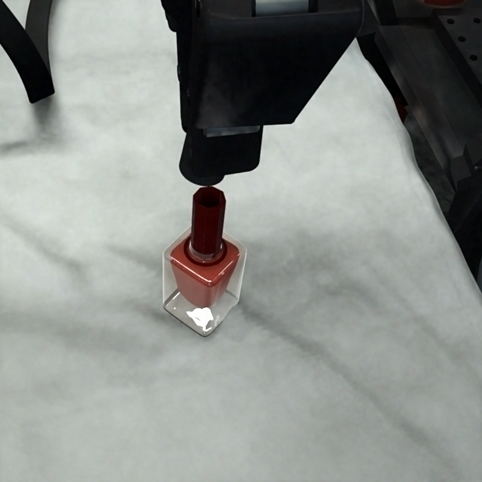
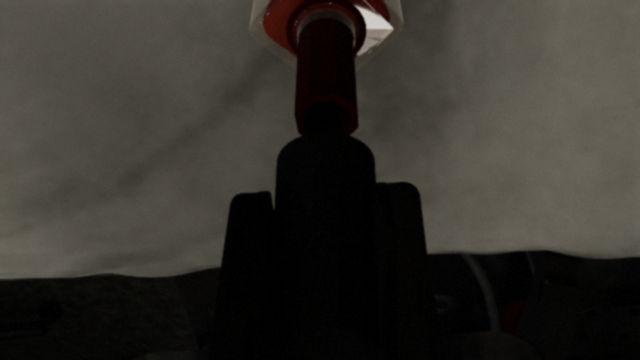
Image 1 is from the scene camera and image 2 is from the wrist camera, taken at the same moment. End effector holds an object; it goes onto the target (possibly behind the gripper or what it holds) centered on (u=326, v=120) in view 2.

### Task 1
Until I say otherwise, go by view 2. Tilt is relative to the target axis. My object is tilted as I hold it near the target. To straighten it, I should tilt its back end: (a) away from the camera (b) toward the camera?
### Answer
b

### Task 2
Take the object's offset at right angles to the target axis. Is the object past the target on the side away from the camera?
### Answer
No

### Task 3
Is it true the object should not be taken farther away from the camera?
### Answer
No

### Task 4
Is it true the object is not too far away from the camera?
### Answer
Yes
